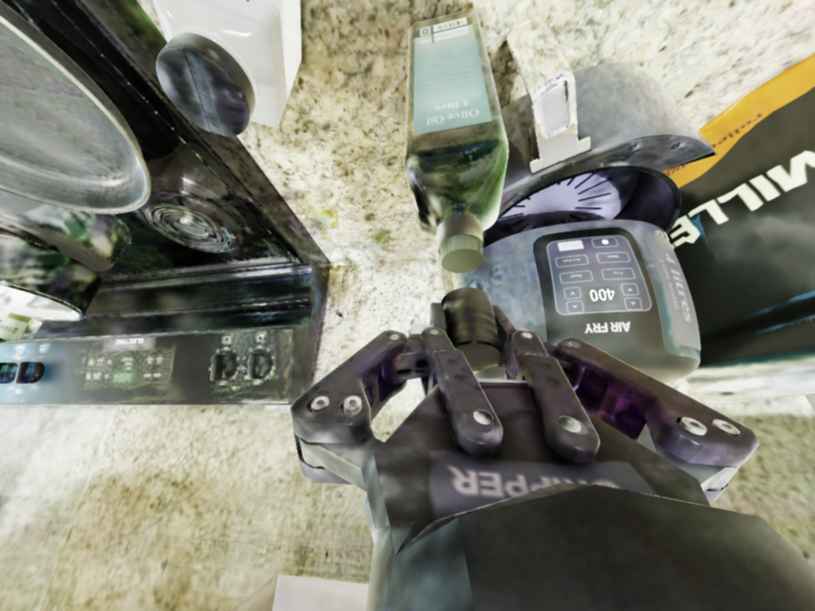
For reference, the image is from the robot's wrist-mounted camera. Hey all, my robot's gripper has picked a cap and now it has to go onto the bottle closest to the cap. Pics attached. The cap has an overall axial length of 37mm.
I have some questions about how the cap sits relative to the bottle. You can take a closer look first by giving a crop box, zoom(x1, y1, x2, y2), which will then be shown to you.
zoom(350, 220, 520, 390)
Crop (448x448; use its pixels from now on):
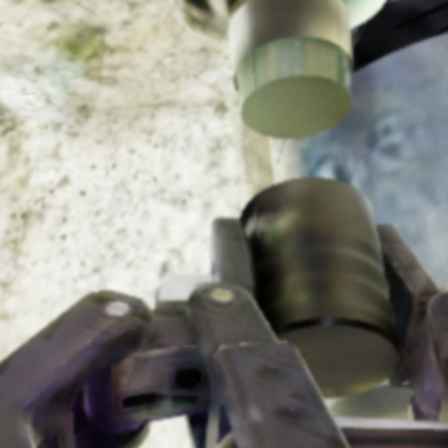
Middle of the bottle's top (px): (295, 109)
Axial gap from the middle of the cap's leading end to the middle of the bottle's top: 31.8 mm
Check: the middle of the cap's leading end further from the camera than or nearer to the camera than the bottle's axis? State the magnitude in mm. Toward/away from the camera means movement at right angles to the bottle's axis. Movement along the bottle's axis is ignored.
0.7 mm further
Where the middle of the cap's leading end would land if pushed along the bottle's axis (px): (294, 111)
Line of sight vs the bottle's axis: 55.2°
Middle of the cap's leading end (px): (304, 223)
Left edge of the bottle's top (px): (240, 115)
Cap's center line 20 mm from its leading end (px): (313, 293)
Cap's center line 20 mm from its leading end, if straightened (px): (311, 305)
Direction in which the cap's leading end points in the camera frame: [0.05, -0.75, 0.66]
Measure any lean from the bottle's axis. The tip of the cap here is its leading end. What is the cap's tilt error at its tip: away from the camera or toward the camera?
The tip is off by 15.2° away from the camera.
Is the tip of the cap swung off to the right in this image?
No.
